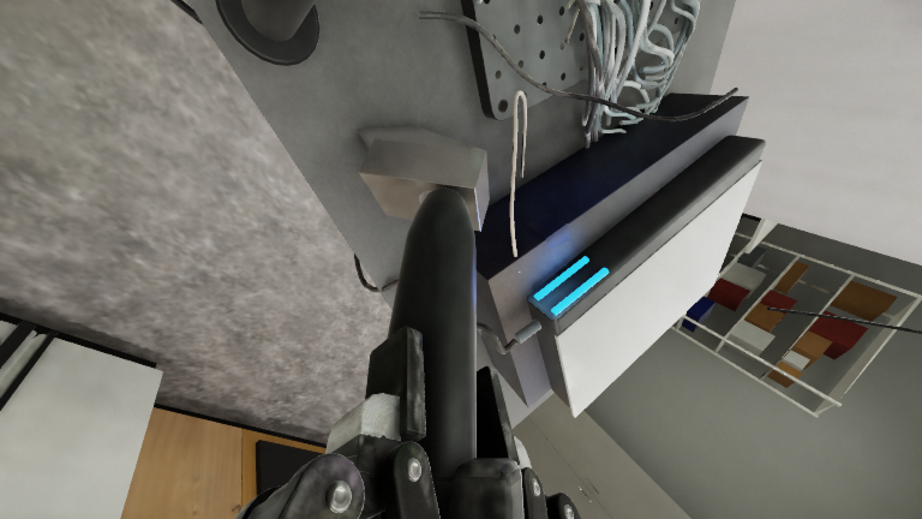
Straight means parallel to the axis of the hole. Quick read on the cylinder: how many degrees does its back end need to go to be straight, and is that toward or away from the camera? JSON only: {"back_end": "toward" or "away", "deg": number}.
{"back_end": "away", "deg": 16}
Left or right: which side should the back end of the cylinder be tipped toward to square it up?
Left
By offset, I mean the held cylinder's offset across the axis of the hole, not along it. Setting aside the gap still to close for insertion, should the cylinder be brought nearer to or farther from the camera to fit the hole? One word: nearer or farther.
farther
